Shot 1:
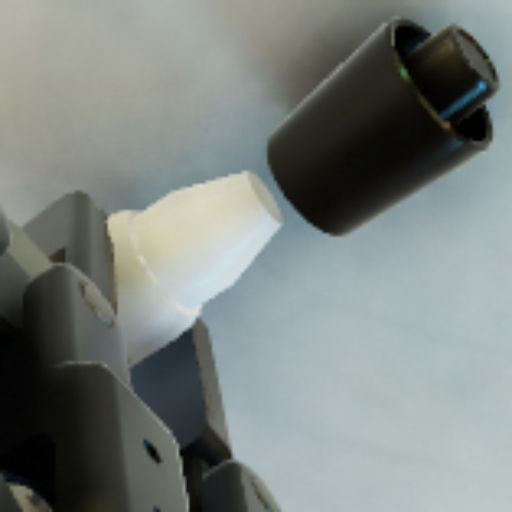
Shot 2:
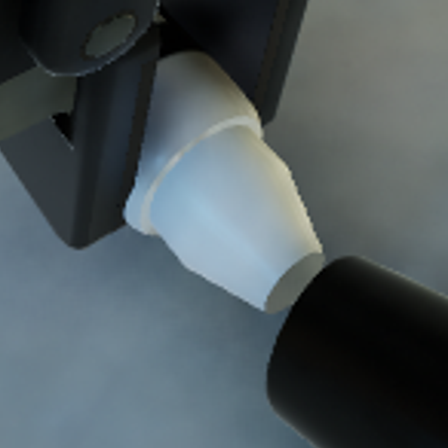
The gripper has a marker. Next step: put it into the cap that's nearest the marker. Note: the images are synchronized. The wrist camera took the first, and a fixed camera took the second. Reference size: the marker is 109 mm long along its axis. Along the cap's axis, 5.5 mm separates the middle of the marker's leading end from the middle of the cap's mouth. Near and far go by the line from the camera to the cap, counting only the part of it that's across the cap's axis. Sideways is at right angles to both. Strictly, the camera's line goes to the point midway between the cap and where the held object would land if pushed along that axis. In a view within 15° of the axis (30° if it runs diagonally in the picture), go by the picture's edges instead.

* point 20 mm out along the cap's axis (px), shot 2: (178, 243)
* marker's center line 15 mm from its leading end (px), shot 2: (210, 184)
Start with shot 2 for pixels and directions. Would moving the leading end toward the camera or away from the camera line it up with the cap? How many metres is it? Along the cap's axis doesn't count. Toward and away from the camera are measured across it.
0.0005 m toward
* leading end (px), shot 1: (265, 197)
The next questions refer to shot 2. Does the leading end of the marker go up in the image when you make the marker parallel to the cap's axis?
yes
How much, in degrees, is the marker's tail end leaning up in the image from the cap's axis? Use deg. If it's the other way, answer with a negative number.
15
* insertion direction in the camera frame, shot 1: [0.67, -0.51, -0.55]
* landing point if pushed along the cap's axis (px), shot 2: (335, 307)
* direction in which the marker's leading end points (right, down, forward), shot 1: [0.81, -0.51, -0.30]
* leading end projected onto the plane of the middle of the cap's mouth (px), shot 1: (295, 173)
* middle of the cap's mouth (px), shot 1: (310, 183)
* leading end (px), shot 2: (294, 282)
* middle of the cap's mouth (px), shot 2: (319, 332)
